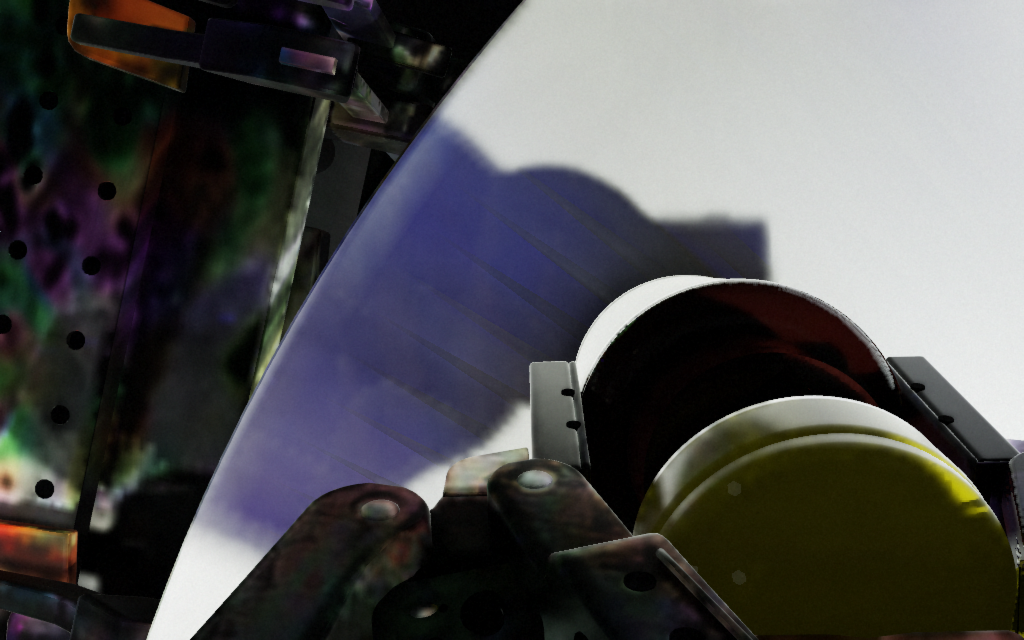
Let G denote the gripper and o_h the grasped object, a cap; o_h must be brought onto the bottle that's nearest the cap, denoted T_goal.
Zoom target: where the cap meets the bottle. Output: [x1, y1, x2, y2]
[434, 50, 1024, 640]
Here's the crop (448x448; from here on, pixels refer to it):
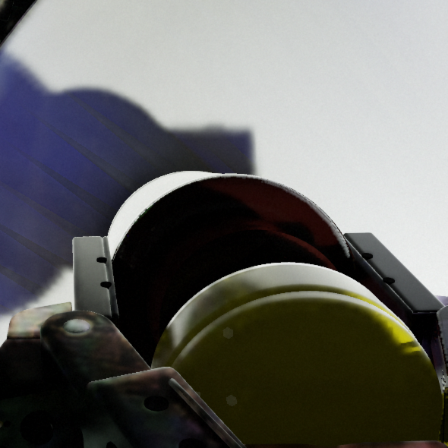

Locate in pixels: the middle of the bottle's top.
[256, 326]

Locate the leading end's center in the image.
[276, 379]

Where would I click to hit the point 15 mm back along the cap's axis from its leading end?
[304, 436]

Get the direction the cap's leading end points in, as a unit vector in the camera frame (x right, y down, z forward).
[0.00, -0.32, 0.95]

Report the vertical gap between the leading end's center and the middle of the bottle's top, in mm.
8 mm

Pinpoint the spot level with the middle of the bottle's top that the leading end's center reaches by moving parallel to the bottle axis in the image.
[265, 365]

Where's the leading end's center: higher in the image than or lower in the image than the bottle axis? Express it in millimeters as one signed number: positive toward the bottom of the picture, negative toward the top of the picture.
7

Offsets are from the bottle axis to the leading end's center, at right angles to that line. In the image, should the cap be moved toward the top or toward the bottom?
Top

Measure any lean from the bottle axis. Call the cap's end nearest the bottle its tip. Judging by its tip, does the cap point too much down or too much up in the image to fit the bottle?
up

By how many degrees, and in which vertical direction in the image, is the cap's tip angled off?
16° up

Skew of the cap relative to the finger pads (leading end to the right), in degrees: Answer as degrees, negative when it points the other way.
0

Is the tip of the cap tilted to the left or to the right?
The tip is tilted to the left.
